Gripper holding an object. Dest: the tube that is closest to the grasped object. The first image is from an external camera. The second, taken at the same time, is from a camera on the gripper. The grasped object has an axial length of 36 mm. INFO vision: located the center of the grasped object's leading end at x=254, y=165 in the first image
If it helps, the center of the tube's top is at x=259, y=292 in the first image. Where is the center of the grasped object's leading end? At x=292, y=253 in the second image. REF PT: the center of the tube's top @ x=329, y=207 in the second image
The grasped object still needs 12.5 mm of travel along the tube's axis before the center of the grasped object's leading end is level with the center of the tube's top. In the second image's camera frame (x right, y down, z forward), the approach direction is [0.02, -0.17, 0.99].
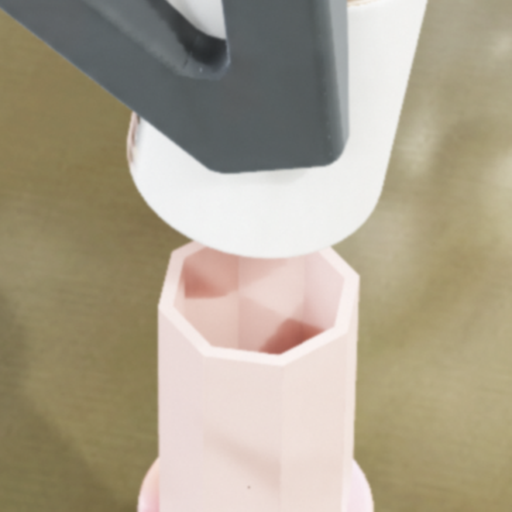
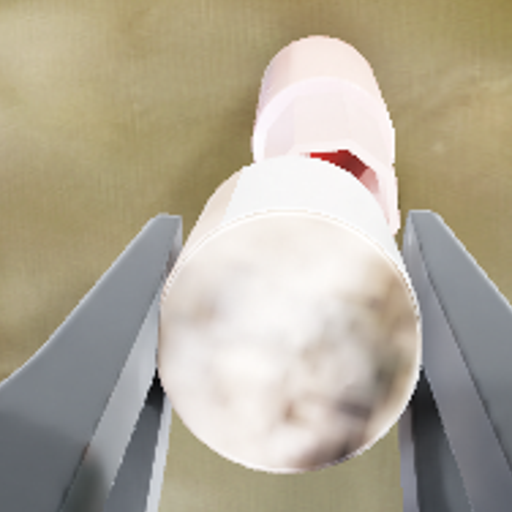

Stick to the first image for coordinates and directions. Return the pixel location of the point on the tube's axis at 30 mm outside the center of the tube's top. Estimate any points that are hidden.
x=262, y=79
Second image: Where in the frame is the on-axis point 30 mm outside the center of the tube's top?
x=338, y=293
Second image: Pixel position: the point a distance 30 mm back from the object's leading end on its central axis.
x=288, y=324
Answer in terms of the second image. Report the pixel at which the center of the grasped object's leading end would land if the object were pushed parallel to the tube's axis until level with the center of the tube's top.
x=292, y=221
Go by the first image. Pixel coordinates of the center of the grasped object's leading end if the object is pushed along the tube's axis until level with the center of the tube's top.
x=253, y=251
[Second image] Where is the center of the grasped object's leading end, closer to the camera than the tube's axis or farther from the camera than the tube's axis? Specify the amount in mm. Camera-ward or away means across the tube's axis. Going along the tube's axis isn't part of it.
farther, 1.9 mm
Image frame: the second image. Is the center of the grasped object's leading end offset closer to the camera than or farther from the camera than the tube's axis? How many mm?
farther, 1.9 mm
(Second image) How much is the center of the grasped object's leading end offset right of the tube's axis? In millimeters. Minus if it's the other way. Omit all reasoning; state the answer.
-5.4
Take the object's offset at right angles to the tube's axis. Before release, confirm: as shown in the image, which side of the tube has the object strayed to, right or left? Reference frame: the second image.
Left
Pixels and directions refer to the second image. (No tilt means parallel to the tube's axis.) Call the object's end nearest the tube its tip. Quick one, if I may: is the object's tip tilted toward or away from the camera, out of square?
Away
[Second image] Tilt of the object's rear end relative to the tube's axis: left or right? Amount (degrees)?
0°
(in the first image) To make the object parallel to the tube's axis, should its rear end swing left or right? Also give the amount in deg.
left, 8°
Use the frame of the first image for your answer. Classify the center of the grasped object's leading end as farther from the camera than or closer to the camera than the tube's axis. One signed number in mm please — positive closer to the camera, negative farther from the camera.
-5.7
